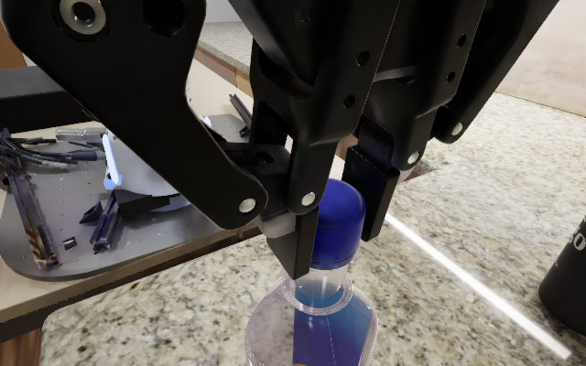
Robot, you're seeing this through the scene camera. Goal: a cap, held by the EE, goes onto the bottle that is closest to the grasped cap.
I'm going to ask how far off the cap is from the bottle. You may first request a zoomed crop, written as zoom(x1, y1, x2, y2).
zoom(230, 170, 390, 330)
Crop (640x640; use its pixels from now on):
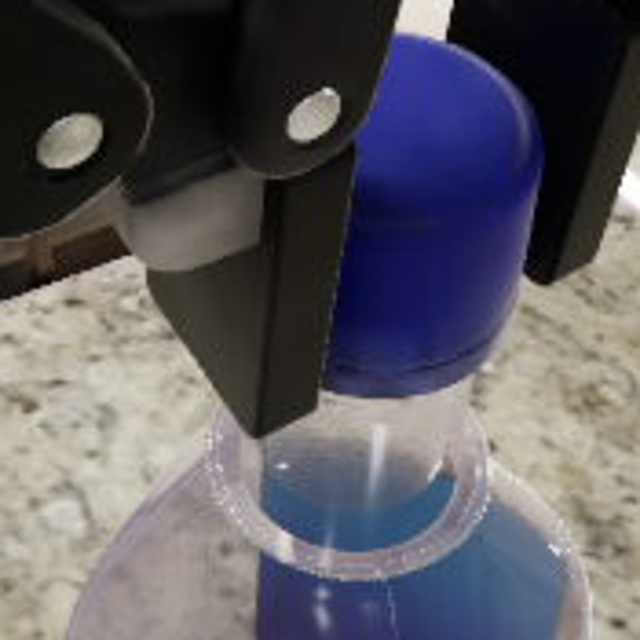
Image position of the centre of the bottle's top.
[359, 332]
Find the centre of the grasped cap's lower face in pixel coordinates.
[367, 281]
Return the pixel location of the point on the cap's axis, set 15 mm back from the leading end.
[379, 176]
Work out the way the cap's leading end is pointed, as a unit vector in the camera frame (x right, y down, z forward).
[-0.02, 0.79, 0.61]
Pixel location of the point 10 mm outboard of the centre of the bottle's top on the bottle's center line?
[365, 263]
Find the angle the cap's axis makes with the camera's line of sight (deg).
43 deg
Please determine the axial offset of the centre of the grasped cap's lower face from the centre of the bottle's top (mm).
7.3 mm
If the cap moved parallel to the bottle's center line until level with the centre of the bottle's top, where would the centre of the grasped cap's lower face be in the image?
[363, 331]
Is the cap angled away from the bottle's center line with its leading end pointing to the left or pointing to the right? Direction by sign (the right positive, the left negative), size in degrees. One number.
-1
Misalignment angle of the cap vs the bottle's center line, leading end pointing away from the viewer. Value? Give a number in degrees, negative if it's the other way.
5
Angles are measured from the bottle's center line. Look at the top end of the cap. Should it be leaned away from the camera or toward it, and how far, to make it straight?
Away from the camera, 5 degrees
